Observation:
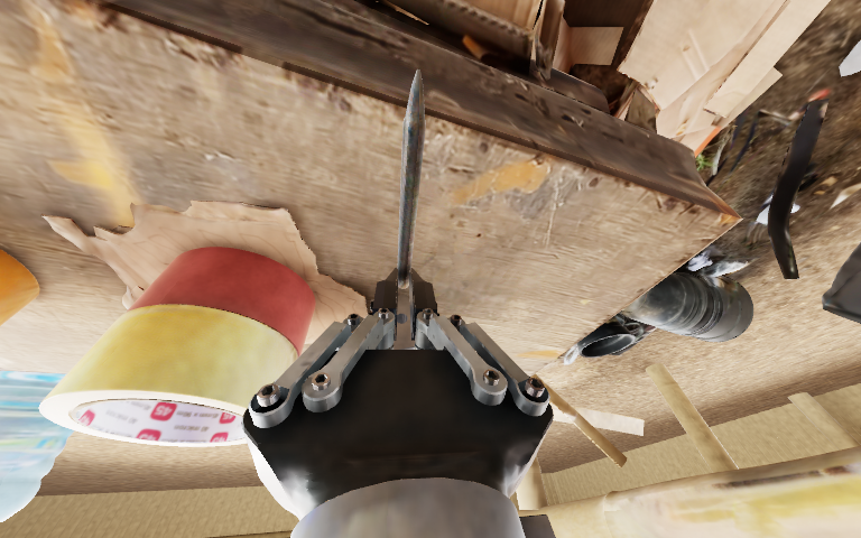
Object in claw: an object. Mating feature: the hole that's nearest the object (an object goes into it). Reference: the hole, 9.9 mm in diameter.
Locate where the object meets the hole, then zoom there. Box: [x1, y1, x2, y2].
[330, 230, 450, 350]
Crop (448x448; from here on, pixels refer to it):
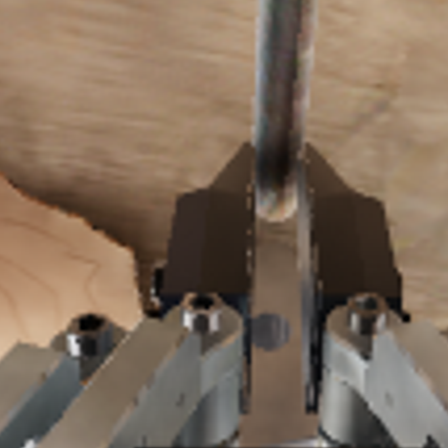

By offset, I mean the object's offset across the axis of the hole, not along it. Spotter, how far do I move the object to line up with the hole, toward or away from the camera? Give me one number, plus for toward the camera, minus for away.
+5.4 mm

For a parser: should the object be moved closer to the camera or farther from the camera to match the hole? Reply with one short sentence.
It should be moved closer to the camera.

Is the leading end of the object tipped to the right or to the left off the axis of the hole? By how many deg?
0°

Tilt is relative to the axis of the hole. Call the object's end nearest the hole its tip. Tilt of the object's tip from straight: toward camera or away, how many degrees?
Away, 8°

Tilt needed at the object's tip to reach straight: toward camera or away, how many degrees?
Toward, 8°

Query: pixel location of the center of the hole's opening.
(268, 331)

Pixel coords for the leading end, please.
(274, 205)

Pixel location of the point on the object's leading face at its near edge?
(272, 224)

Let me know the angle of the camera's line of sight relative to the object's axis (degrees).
34

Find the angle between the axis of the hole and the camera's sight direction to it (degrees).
34

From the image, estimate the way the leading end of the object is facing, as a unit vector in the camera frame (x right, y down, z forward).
[-0.12, 0.61, 0.79]

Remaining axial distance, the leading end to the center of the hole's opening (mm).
35.3 mm

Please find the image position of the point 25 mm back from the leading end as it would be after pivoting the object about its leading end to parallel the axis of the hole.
(281, 112)

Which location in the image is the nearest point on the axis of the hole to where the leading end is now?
(277, 226)

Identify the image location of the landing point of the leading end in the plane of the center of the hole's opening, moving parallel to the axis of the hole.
(265, 310)

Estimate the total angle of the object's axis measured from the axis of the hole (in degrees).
8
